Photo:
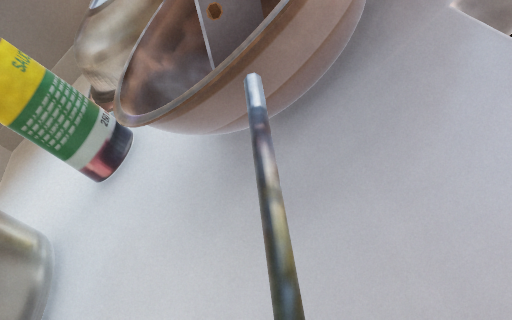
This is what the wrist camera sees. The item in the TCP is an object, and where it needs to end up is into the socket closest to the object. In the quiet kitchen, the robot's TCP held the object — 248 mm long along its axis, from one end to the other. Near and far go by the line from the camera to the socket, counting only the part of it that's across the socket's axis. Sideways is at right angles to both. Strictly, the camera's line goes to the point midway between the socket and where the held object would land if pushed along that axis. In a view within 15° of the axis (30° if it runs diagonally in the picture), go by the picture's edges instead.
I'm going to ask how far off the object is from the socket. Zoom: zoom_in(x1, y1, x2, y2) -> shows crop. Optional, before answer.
zoom_in(150, 0, 300, 150)
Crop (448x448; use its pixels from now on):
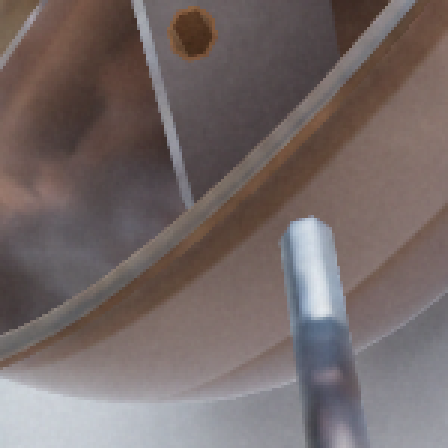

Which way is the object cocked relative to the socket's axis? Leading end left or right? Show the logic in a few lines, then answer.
Leading end at (307, 243)
50 mm back along its center line: (336, 435)
If it were straight, that would be at (404, 419)
The difference has a component of 67.1 px left
At about 9.17 px/mm, that's 67.1 / 9.17 = 7.3 mm
Its back end leans asin(7.3 / 50) = 8° that way, so its leading end points right
Answer: Right

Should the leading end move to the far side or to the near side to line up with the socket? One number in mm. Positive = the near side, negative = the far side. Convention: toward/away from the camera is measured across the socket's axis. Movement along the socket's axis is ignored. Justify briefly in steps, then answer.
Leading end at (307, 243), socket at (192, 33)
Gap along the axis ≈ 120.9 mm
Pushed straight in, it lands at (181, 18)
Its miss has a component of 19.3 px to the near side
Scale that way ≈ 4.88 px/mm
Offset = 19.3 / 4.88 = 4.0 mm
Answer: -4.0

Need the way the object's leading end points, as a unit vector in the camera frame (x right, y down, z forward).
[-0.07, -0.55, 0.83]

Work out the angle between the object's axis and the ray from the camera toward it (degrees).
25°

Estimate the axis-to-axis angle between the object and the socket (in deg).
9°
